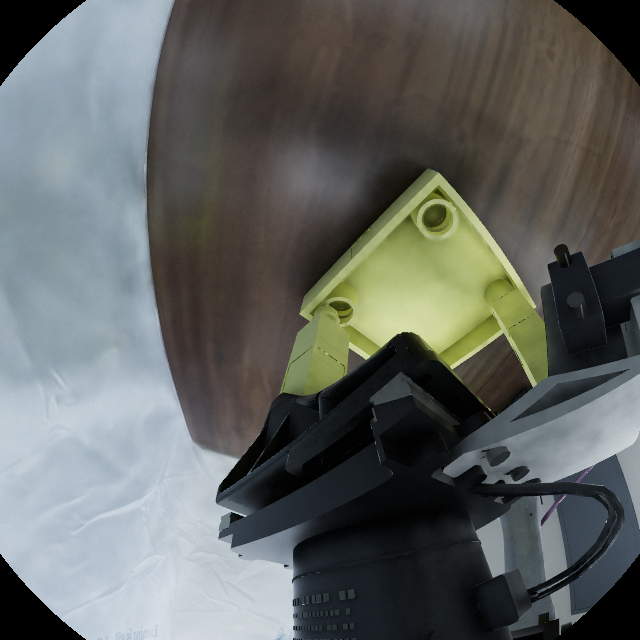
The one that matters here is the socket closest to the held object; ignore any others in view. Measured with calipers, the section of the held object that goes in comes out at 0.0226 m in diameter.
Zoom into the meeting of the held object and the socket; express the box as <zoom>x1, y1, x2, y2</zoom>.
<zoom>270, 270, 390, 390</zoom>
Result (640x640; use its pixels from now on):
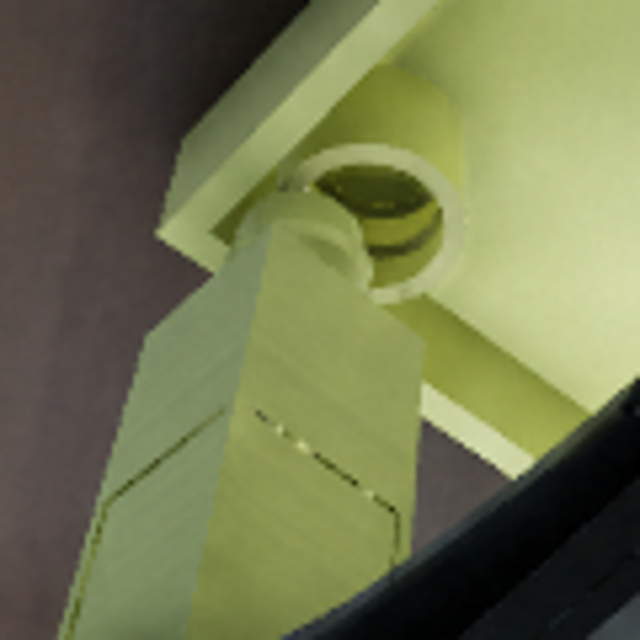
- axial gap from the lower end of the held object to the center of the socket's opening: 1.1 mm
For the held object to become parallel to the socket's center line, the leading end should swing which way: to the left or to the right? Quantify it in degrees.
1° left
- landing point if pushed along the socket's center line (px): [301, 235]
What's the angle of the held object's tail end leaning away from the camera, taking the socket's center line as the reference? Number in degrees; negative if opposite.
0
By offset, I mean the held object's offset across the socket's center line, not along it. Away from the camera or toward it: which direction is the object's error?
Away from the camera.
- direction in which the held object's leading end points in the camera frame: [0.13, -0.59, 0.80]
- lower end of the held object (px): [301, 239]
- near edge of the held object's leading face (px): [306, 187]
